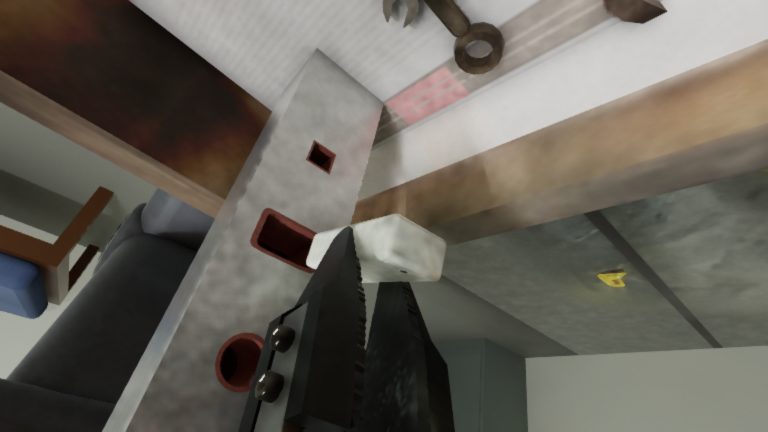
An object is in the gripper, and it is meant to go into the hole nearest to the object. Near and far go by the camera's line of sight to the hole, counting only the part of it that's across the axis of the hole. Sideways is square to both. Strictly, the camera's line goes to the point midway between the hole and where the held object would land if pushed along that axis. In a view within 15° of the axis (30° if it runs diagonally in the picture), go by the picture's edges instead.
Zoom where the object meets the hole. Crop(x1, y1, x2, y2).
crop(180, 130, 410, 360)
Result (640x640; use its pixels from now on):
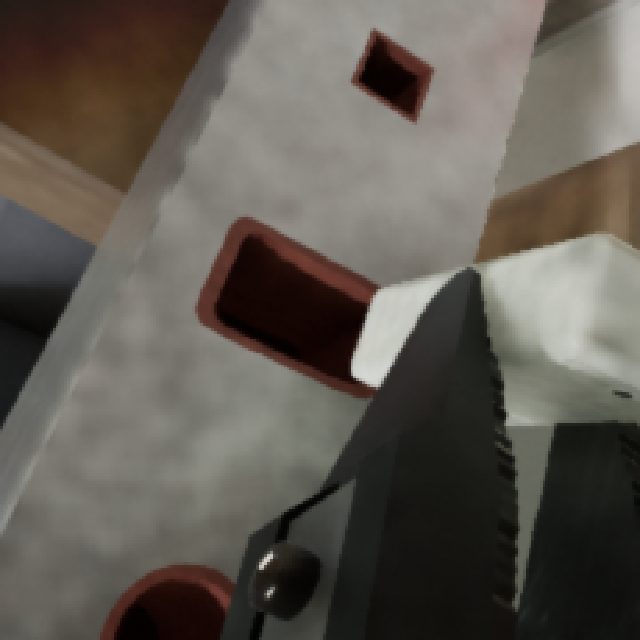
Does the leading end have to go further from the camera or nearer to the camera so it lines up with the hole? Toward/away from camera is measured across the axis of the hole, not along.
nearer
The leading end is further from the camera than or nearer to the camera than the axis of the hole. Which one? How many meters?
0.007 m further
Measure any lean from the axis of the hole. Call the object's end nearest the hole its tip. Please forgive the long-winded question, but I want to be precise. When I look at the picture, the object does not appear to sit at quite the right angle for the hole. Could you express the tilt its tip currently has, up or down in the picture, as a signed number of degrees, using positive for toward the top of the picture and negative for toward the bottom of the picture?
+8°
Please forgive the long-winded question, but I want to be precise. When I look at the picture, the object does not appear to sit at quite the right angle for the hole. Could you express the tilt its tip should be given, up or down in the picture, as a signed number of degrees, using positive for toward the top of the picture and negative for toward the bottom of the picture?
-8°
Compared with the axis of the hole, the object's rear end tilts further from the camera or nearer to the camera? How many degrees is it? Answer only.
7° nearer
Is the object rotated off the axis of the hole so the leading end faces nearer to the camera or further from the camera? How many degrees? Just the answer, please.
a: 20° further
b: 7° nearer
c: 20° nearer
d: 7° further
d
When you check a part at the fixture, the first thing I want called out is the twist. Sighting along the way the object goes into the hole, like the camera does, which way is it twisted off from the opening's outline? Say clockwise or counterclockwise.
counterclockwise
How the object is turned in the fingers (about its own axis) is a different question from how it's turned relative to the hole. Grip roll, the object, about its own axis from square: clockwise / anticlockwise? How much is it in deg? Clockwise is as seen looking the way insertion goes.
10° anticlockwise
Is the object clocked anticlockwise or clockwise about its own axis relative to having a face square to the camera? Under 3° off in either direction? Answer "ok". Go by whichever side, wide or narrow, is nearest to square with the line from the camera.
clockwise
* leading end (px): [425, 358]
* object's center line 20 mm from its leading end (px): [509, 348]
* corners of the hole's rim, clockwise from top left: [249, 226], [391, 301], [362, 391], [208, 318]
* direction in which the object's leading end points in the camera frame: [-0.62, 0.16, 0.77]
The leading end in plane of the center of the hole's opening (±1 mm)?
no
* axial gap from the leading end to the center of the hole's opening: 0.010 m
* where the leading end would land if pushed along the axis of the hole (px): [389, 375]
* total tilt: 11°
